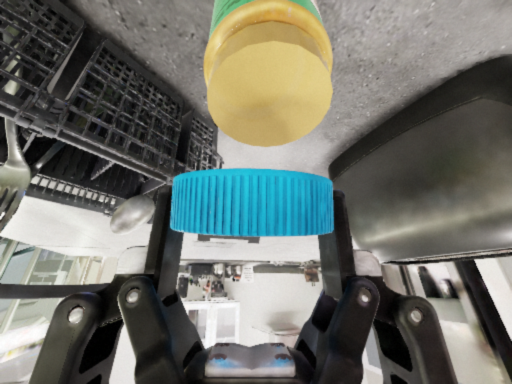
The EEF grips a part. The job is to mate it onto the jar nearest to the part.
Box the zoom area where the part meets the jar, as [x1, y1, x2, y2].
[150, 0, 420, 270]
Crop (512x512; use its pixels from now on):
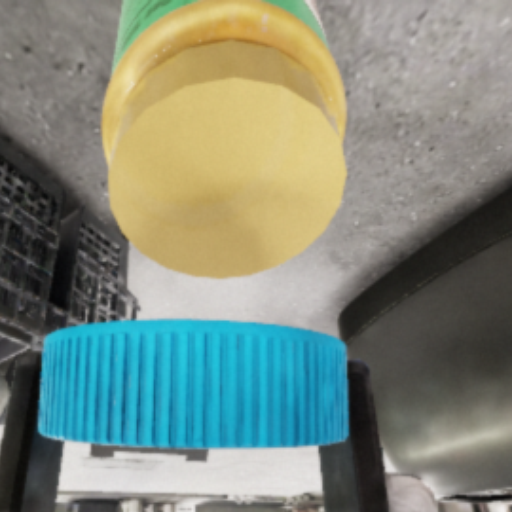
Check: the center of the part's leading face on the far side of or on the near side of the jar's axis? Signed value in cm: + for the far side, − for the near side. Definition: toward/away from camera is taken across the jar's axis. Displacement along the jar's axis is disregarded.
0.6
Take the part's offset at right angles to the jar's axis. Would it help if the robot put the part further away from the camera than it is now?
No
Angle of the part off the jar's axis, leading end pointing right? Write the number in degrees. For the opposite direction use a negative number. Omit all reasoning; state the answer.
3
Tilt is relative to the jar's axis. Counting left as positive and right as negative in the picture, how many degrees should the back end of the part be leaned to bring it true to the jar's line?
-3°
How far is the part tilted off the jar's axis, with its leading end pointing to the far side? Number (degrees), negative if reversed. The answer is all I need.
-19
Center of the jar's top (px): (225, 205)
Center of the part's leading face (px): (195, 350)
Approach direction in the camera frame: [-0.01, -0.90, 0.43]
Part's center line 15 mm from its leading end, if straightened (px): (196, 406)
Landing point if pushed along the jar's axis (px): (194, 223)
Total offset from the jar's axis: 1.1 cm
